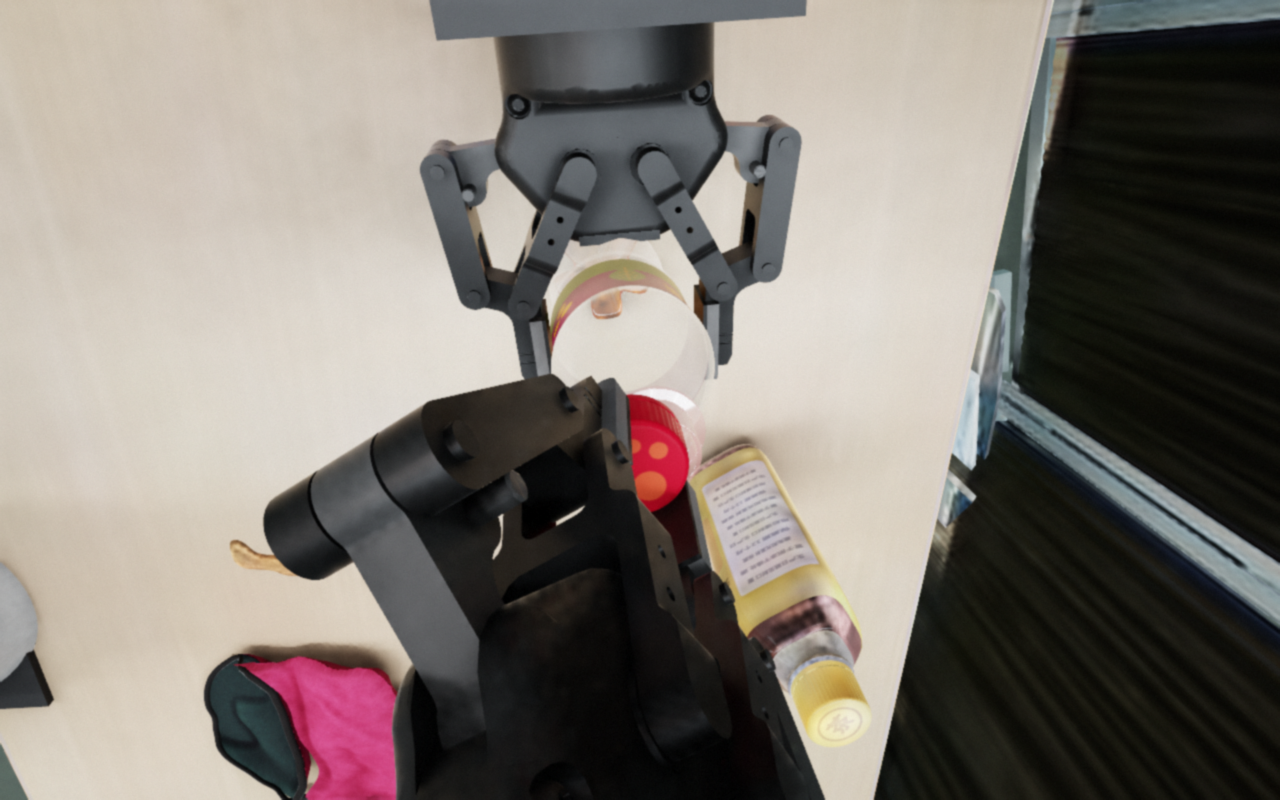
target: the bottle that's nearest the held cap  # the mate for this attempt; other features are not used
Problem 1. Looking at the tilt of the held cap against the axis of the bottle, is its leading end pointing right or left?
Right
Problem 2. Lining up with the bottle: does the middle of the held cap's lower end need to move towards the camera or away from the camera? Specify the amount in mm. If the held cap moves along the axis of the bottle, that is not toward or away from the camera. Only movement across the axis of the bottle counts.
Away, 11.7 mm
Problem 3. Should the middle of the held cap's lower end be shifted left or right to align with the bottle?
Right
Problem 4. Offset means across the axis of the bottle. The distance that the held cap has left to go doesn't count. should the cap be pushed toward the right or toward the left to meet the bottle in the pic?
toward the right
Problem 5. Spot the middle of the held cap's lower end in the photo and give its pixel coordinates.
x=630, y=442
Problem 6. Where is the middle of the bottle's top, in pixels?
x=661, y=458
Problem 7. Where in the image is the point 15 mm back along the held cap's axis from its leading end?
x=634, y=468
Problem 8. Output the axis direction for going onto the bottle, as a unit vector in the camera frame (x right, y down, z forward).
[-0.11, -0.40, 0.91]
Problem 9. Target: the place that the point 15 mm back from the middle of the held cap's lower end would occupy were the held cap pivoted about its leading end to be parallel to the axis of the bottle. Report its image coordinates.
x=636, y=468
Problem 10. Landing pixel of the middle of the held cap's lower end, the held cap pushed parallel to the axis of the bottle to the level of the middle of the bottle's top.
x=628, y=429
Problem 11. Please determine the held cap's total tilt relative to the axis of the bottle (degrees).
2 degrees
